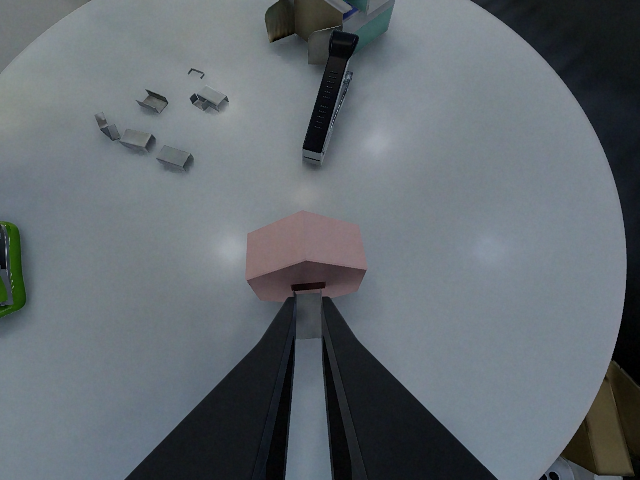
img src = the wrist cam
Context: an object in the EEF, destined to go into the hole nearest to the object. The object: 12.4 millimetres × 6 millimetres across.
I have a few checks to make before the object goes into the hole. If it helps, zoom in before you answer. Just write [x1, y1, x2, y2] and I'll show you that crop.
[260, 260, 360, 360]
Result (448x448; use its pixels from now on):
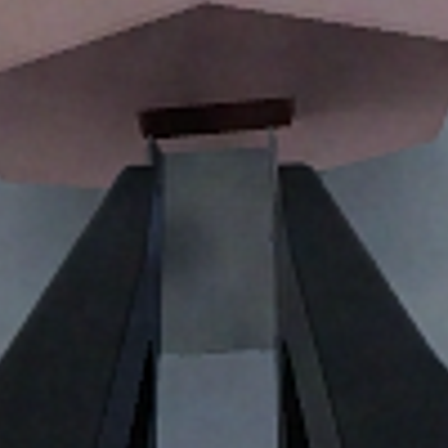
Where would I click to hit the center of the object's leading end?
(213, 141)
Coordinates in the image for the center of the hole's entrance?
(216, 119)
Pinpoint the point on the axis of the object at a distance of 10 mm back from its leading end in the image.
(214, 243)
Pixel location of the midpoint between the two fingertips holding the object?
(217, 213)
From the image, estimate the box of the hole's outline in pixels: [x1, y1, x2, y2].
[135, 96, 295, 140]
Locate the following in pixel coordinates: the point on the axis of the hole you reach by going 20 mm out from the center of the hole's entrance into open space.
(233, 327)
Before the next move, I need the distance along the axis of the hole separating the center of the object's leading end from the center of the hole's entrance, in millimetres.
2
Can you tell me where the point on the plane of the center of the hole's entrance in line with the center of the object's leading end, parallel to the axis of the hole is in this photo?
(212, 118)
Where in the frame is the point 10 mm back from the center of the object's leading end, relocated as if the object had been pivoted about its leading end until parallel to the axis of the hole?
(221, 243)
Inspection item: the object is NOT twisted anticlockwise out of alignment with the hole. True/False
False
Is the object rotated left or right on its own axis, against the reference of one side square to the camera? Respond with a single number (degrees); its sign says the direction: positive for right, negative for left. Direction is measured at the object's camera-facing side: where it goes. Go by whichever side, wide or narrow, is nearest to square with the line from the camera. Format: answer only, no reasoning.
-9
